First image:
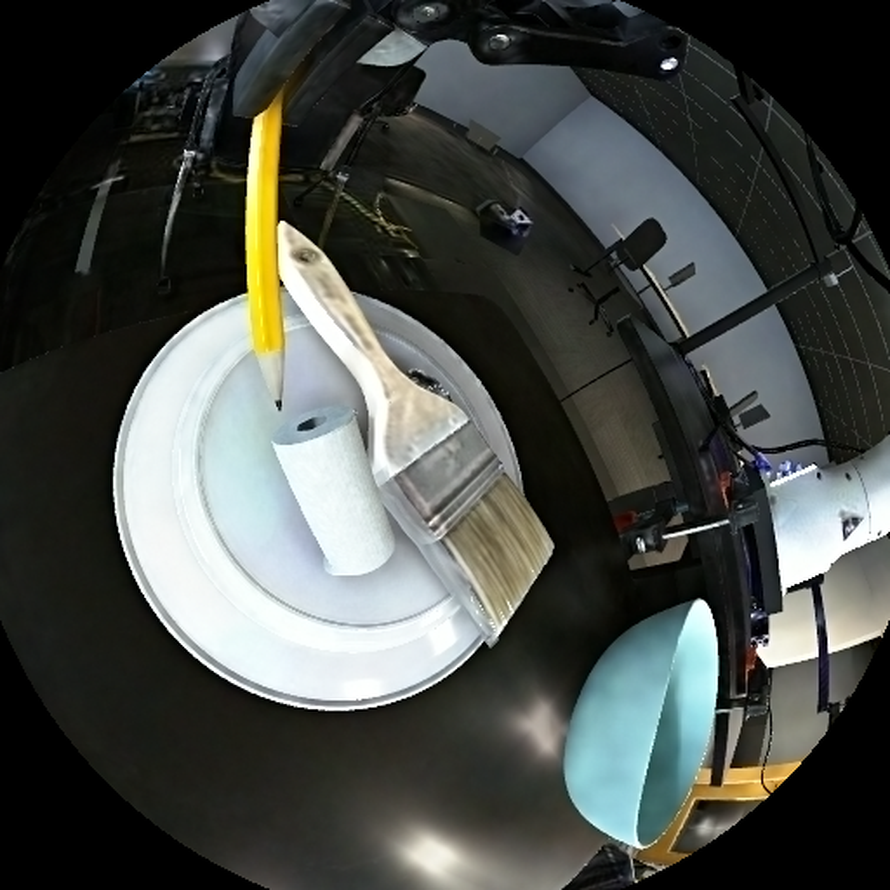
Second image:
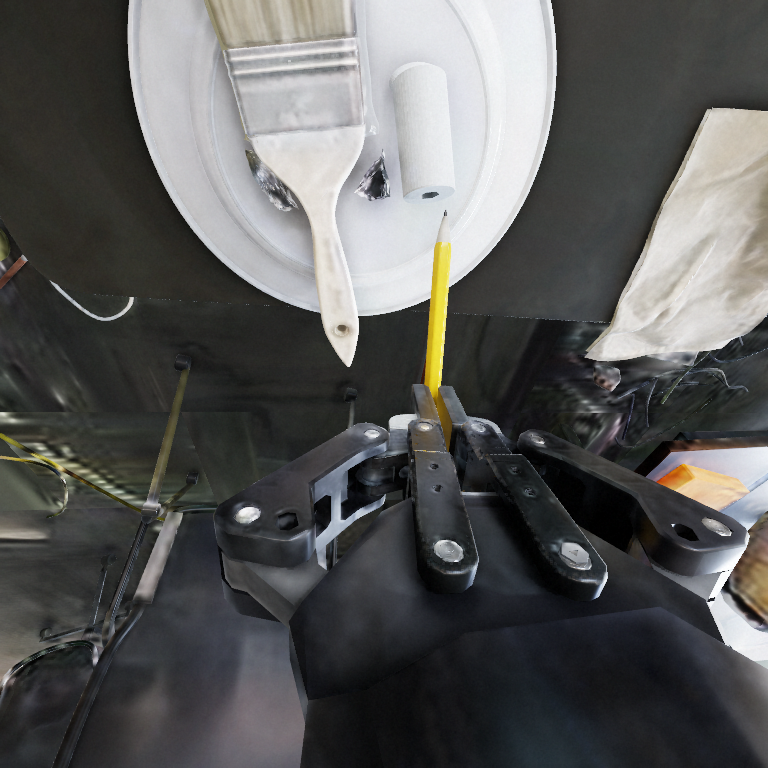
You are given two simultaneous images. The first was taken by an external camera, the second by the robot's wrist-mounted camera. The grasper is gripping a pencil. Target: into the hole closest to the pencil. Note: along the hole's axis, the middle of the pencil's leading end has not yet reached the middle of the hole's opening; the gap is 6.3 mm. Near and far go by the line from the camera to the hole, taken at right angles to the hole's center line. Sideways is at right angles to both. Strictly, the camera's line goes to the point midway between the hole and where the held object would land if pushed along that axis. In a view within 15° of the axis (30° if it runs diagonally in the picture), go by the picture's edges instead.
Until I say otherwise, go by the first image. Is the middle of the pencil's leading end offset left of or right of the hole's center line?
Left
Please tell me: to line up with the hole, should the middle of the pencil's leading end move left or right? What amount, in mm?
Right, 6.2 mm
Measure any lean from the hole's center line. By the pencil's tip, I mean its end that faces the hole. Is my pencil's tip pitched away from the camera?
No.
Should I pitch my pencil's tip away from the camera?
Yes.
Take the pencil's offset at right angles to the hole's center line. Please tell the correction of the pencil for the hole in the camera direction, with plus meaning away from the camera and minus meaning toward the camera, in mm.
+2.2 mm
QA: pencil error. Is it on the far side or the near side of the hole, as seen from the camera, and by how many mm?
Near side, 2.2 mm
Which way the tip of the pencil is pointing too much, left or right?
It points too much to the left.
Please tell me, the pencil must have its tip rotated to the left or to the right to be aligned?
To the right.
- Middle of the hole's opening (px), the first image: [311, 423]
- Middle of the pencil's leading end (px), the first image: [280, 410]
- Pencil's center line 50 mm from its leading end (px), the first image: [262, 199]
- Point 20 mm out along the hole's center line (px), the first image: [287, 343]
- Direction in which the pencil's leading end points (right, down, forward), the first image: [0.07, 0.94, 0.34]
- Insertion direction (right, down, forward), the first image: [0.16, 0.87, 0.47]
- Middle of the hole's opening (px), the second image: [429, 195]
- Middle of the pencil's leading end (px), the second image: [445, 209]
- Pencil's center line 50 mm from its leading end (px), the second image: [436, 330]
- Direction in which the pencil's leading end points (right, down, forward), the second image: [0.05, -0.98, -0.17]
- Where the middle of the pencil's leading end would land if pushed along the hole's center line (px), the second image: [444, 194]
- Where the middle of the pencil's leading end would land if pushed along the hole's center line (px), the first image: [289, 435]
